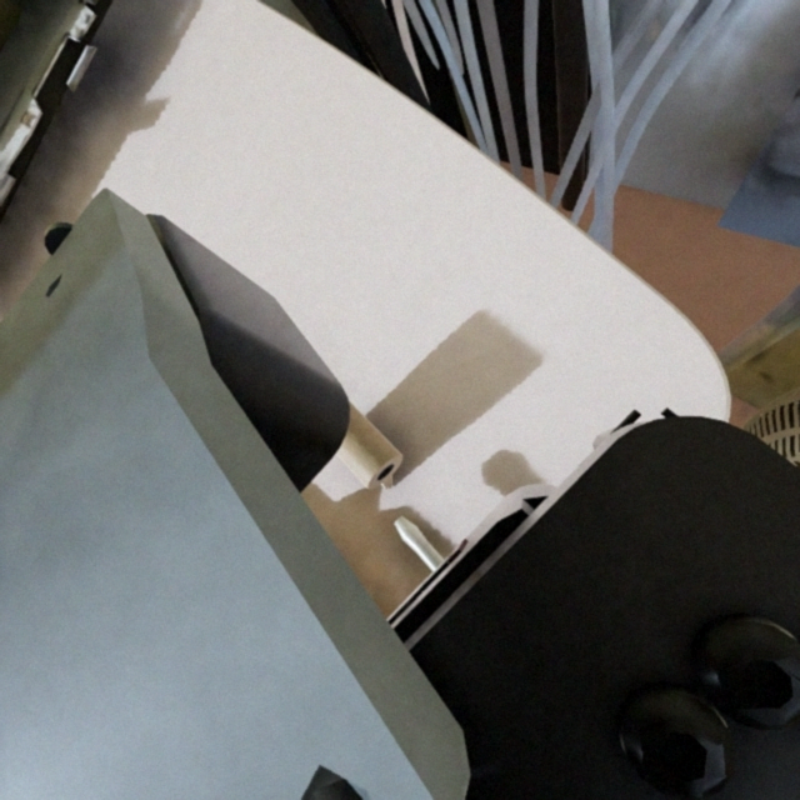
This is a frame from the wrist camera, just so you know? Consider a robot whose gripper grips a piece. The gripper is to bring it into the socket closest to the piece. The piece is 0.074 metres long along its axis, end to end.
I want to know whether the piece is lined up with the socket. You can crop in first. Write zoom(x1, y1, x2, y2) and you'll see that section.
zoom(320, 440, 480, 600)
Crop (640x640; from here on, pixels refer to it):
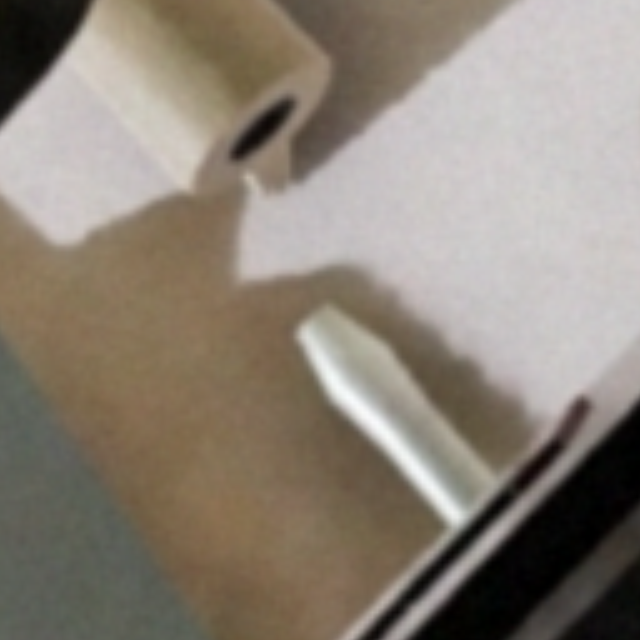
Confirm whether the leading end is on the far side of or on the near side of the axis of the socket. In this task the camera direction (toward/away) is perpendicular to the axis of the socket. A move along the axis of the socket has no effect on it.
Far side
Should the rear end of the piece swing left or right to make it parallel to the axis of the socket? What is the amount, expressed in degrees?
Right, 1 degree
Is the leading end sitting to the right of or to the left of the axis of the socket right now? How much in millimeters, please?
Left, 7 mm
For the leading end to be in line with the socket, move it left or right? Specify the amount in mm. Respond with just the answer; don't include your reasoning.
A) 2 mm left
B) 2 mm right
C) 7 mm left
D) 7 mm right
D
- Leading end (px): (313, 320)
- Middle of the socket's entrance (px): (262, 129)
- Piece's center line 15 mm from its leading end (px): (455, 481)
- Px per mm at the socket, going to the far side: 3.8
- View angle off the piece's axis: 79 degrees
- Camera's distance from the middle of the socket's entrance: 13.4 cm
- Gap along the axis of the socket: 12 mm
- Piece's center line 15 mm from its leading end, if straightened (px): (456, 479)
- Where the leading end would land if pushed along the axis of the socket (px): (209, 206)
